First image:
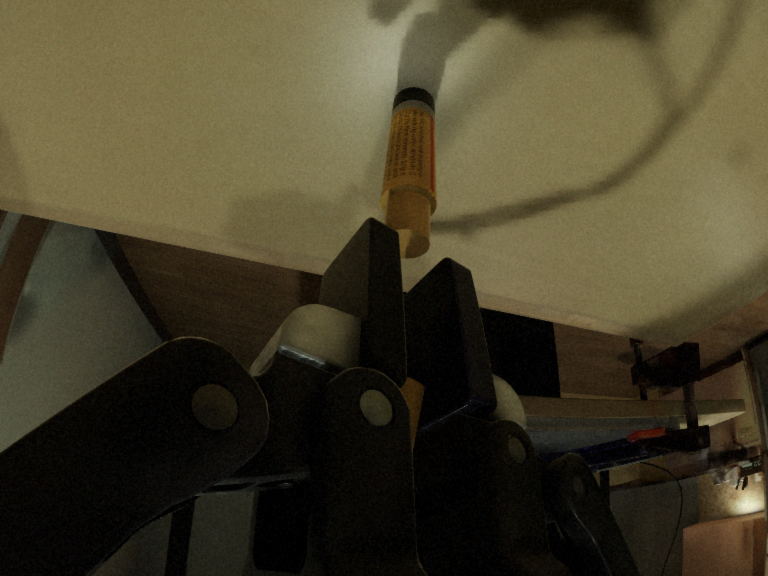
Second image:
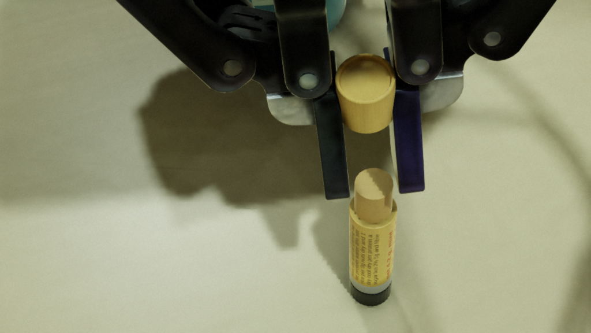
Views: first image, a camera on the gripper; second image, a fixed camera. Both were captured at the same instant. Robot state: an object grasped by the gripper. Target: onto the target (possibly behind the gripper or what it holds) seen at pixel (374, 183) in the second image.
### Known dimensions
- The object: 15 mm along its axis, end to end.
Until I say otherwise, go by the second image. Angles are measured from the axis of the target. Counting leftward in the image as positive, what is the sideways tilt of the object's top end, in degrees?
2.4°
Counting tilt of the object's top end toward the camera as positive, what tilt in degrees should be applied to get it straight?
-7.9°
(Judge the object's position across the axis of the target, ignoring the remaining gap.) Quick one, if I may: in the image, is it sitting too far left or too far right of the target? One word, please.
left
